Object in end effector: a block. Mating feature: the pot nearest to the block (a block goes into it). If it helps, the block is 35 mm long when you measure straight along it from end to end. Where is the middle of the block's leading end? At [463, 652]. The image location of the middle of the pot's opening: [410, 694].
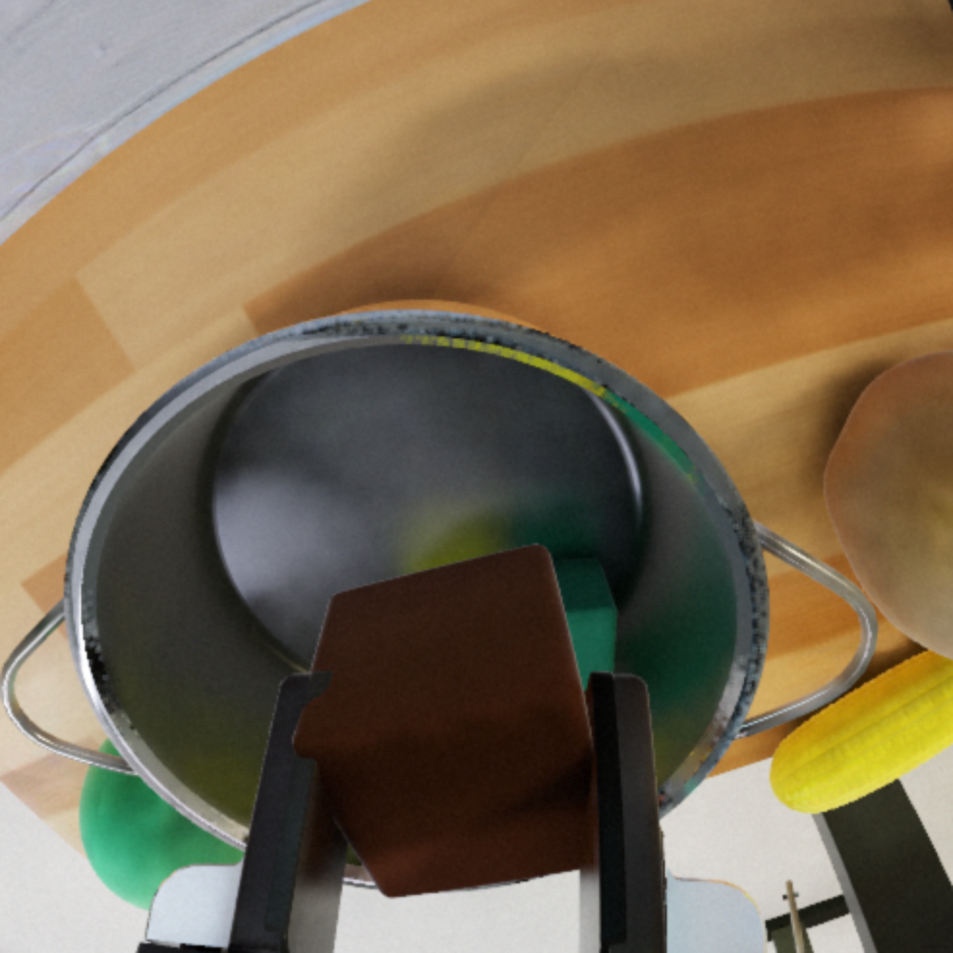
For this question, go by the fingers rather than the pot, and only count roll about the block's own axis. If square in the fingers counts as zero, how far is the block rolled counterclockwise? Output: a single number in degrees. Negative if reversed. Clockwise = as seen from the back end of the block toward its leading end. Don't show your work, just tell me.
13
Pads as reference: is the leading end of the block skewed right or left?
left
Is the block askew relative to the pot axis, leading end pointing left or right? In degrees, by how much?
0 degrees
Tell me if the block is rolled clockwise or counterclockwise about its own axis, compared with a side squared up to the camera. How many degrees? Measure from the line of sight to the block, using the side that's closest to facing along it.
counterclockwise, 14 degrees
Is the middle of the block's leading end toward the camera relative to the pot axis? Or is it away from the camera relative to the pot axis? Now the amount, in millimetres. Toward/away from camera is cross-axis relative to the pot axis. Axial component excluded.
toward, 10.3 mm
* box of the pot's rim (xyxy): [83, 341, 748, 885]
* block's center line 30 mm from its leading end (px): [465, 787]
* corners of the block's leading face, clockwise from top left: [327, 591], [545, 537], [581, 707], [397, 744]
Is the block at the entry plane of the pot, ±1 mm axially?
yes
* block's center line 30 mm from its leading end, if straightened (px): [465, 789]
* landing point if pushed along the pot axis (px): [463, 649]
